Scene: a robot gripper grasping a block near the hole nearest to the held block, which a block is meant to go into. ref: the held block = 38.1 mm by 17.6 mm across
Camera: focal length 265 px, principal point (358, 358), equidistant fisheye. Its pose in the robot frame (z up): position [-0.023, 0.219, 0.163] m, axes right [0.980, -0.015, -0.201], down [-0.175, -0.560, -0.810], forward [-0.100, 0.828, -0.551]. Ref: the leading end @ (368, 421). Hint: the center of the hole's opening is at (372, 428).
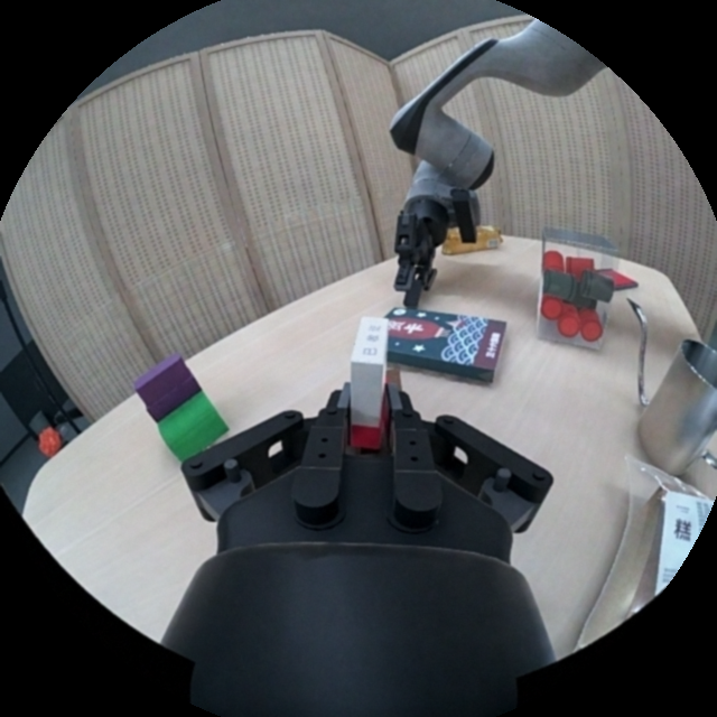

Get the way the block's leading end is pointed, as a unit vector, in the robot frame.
[-0.19, 0.14, -0.97]
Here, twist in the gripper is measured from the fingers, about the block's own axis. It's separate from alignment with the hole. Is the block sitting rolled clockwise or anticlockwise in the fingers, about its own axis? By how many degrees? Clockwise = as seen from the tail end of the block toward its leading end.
clockwise, 5.9 degrees
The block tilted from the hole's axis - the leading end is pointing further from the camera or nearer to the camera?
further
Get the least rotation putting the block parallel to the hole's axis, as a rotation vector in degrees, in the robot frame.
[-8, -11, 0]
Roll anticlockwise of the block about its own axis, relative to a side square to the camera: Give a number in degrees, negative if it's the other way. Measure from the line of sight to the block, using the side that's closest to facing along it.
-5.6
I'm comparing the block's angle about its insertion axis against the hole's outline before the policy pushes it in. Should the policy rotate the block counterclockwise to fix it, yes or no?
Yes.
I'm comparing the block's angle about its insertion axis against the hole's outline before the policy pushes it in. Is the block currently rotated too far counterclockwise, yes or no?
No.
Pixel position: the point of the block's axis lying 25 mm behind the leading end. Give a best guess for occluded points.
(369, 395)
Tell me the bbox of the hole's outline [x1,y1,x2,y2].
[355, 404, 387, 455]
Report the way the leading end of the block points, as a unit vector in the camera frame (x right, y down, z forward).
[0.01, 0.74, 0.67]
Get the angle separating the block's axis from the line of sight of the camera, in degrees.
34.3 degrees
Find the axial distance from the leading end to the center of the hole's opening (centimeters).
0.69 cm
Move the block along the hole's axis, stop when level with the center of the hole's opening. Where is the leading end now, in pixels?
(370, 428)
